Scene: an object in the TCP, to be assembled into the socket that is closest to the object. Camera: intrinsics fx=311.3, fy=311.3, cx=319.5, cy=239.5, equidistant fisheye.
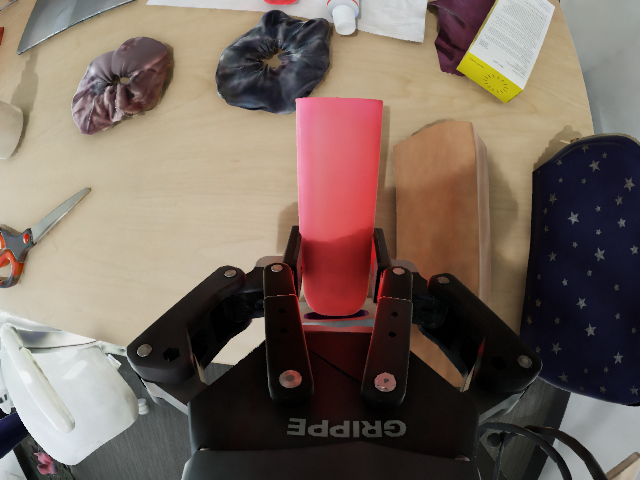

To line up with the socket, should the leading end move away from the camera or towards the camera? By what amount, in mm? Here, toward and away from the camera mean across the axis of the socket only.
Unclear from this view: probably between 1.0 mm towards and 9.0 mm away. A closer look or another angle would help.

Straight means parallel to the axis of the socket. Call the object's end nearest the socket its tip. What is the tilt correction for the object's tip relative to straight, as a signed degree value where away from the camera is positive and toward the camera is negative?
-19°

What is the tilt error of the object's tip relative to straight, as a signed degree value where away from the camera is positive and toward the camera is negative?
+19°

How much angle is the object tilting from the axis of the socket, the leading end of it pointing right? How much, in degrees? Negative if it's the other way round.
-4

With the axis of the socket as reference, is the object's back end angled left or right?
right

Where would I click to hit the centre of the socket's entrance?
(336, 314)

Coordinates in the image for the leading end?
(335, 311)

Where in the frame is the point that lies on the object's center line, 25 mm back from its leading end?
(337, 272)

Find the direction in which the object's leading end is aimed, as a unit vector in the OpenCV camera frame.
[-0.01, 0.94, 0.34]

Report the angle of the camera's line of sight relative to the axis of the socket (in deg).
75

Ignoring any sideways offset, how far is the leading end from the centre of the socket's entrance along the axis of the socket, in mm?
3.6 mm

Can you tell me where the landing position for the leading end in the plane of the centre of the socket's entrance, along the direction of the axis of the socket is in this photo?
(336, 317)
